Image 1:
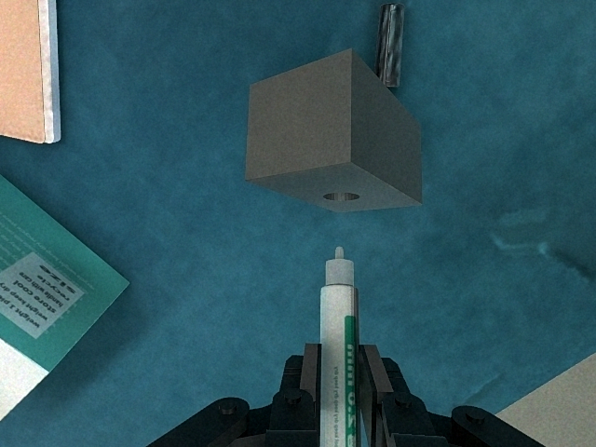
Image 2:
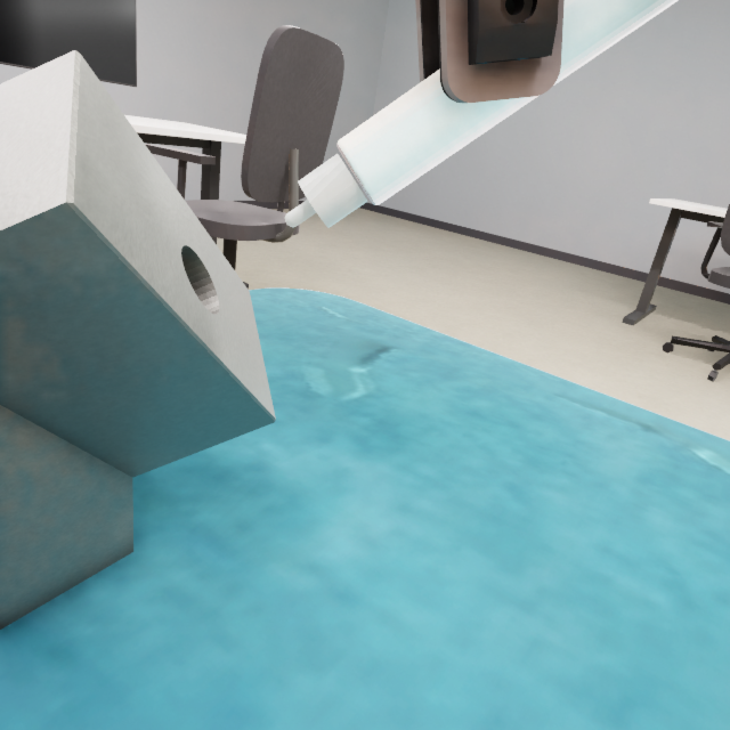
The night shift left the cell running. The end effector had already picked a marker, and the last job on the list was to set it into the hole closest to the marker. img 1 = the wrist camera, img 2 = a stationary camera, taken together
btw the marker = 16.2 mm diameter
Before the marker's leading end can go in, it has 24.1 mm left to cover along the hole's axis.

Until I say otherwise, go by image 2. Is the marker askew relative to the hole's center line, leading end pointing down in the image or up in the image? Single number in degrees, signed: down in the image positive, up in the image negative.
12
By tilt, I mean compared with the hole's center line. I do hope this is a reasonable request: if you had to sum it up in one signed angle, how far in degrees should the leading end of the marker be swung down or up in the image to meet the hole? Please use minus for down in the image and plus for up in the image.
+12°
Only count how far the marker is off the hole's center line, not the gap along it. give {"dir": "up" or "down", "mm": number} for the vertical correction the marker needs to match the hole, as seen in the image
{"dir": "down", "mm": 4.4}
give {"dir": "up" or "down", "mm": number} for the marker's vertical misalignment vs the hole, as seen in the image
{"dir": "up", "mm": 4.4}
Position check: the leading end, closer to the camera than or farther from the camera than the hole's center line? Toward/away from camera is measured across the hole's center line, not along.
closer
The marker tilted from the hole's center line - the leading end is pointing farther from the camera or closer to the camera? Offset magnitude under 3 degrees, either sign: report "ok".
ok
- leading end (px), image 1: [339, 246]
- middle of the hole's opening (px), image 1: [341, 196]
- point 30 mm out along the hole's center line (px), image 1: [340, 260]
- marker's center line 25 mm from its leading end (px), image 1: [339, 302]
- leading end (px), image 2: [286, 223]
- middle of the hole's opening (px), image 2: [201, 280]
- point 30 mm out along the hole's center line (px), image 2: [318, 231]
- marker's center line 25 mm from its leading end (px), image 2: [378, 159]
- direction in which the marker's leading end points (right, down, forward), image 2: [-0.84, 0.53, 0.15]
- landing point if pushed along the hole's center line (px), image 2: [190, 263]
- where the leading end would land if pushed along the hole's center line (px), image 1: [340, 194]
